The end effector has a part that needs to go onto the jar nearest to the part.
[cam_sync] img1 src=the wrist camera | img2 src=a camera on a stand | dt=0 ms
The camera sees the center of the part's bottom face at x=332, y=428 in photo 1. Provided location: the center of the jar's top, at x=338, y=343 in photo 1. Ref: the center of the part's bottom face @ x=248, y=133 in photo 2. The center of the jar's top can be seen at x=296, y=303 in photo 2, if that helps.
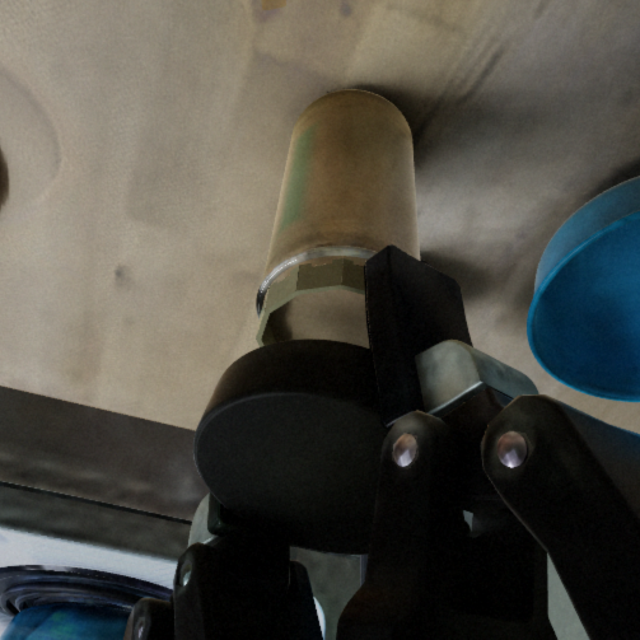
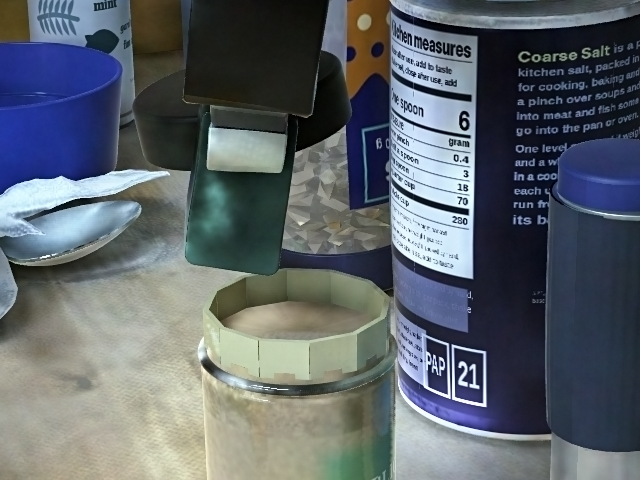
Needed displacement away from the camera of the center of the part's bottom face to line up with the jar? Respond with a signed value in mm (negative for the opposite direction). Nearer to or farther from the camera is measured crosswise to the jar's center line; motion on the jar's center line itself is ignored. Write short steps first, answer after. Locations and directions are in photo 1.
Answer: Photo 1: leading end at x=332, y=428, jar at x=338, y=343
Photo 2: leading end at x=248, y=133, jar at x=296, y=303
Let g be the gap along the axis, d the offset away from photo 1's camera, and s the offset to the right in photo 1
s ≈ 0.0 mm
In photo 1 it looks 17.2 mm out along the axis: 0.77 g + 0.64 d = 17.2
In photo 2 it looks 40.2 mm out along the axis: 0.92 g - 0.33 d + 0.24 s = 40.2
Solving: g = 37.3 mm, d = -17.9 mm
So: 17.9

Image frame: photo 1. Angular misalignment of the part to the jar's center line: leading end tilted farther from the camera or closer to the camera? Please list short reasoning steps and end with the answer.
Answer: Leading end at x=332, y=428
10 mm back along its center line: x=322, y=469
If it were straight, that would be at x=329, y=473
The difference has a component of 2.7 px closer to the camera
At about 2.6 px/mm, that's 2.7 / 2.6 = 1.0 mm
Its back end leans asin(1.0 / 10) = 6° that way, so its leading end points farther from the camera
So: farther

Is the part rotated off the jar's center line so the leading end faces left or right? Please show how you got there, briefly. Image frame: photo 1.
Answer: Leading end at x=332, y=428
10 mm back along its center line: x=322, y=469
If it were straight, that would be at x=329, y=473
The difference has a component of 7.5 px left
At about 5.19 px/mm, that's 7.5 / 5.19 = 1.4 mm
Its back end leans asin(1.4 / 10) = 8° that way, so its leading end points right
So: right
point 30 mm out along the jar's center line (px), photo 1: x=331, y=443
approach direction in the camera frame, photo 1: [0.06, -0.69, 0.72]
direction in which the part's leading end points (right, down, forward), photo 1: [0.20, -0.60, 0.78]
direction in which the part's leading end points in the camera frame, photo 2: [0.19, 0.91, 0.37]
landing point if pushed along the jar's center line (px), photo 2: x=252, y=280
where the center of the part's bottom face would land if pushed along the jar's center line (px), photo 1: x=341, y=296
